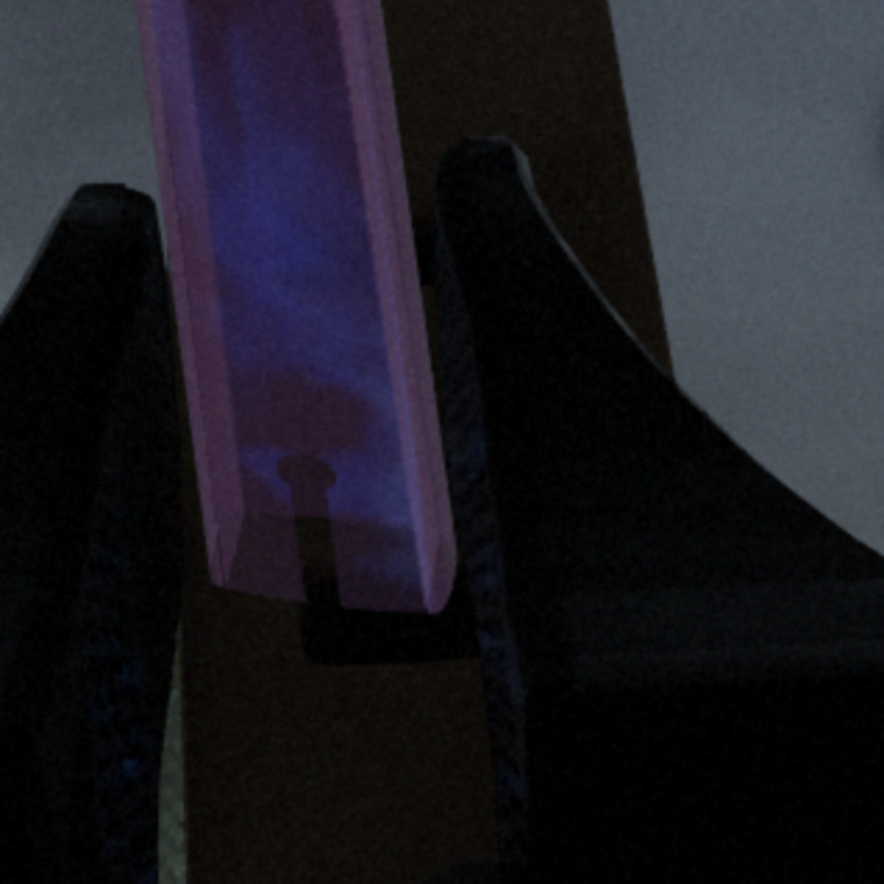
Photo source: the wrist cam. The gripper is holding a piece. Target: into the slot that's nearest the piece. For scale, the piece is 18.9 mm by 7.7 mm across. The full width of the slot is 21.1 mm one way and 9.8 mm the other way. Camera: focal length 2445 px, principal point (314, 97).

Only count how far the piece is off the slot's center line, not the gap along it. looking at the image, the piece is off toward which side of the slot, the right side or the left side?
the left side
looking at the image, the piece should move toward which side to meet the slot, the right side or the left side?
the right side
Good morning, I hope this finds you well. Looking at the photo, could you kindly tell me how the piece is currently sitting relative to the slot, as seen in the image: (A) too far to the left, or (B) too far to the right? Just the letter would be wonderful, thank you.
A
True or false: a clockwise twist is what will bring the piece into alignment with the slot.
False
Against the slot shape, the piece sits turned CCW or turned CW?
CW
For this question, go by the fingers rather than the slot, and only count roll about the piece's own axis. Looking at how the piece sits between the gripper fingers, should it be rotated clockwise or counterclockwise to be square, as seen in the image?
Counterclockwise
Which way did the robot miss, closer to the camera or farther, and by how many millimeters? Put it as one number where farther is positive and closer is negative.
+3.1 mm
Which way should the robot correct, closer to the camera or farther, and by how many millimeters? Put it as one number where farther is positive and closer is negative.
-3.1 mm
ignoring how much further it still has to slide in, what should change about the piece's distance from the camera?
make it closer
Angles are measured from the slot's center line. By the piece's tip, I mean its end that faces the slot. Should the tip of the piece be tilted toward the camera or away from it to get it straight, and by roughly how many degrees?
Away from the camera, 6°
